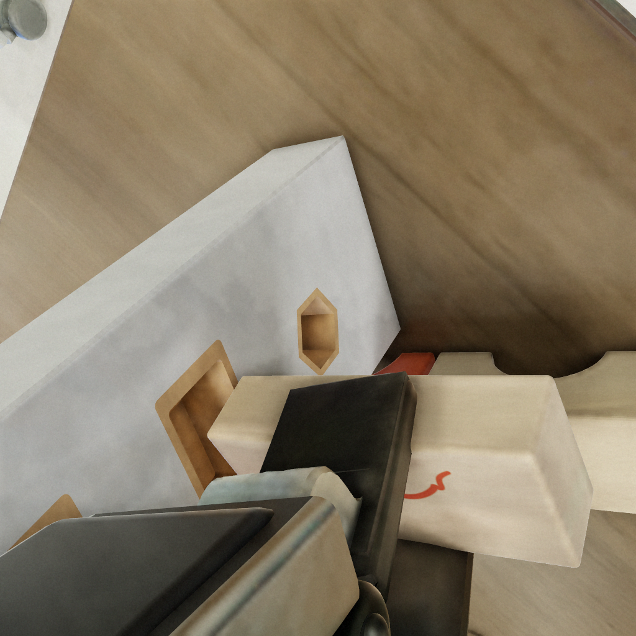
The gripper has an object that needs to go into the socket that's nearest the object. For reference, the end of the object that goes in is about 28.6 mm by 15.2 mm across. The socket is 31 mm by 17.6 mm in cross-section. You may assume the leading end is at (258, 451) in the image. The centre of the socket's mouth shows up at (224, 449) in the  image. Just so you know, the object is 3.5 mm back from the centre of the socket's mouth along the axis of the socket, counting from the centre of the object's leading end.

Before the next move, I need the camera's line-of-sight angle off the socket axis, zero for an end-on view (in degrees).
52 deg

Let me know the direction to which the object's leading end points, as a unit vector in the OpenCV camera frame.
[-0.82, 0.05, 0.57]

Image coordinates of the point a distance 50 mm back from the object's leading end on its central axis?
(501, 469)

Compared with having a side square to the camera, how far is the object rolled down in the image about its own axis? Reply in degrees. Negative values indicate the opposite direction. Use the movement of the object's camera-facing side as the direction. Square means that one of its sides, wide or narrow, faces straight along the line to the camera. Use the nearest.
-35

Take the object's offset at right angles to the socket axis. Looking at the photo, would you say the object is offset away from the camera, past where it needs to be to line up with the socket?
Yes

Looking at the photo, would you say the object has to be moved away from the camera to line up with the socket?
No

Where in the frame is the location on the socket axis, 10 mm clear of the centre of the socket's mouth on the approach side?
(266, 452)

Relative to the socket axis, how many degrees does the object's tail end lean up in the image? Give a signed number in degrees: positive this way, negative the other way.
0

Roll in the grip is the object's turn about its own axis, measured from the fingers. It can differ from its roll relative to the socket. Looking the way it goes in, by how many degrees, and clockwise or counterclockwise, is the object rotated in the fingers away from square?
It's rotated 3° counterclockwise away from square.

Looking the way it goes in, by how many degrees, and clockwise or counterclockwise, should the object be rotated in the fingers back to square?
It should be rotated 3° clockwise back to square.

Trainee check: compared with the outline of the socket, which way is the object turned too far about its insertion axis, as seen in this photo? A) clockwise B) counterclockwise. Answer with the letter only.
B

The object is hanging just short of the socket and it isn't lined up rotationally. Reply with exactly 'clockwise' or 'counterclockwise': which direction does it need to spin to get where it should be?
clockwise

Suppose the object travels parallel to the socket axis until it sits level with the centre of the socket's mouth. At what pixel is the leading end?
(244, 450)

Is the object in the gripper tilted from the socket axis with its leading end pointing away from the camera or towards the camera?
away

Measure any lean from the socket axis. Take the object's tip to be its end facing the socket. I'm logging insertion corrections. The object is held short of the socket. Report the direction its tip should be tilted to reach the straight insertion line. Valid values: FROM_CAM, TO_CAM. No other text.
TO_CAM
